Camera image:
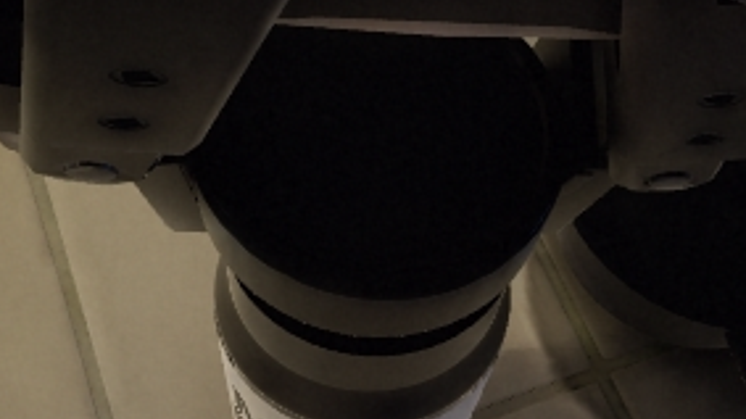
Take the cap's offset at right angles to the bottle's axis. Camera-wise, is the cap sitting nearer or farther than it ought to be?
farther
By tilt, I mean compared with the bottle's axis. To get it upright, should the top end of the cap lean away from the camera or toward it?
away
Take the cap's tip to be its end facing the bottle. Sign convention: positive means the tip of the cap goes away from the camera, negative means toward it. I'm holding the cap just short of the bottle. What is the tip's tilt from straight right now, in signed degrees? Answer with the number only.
4
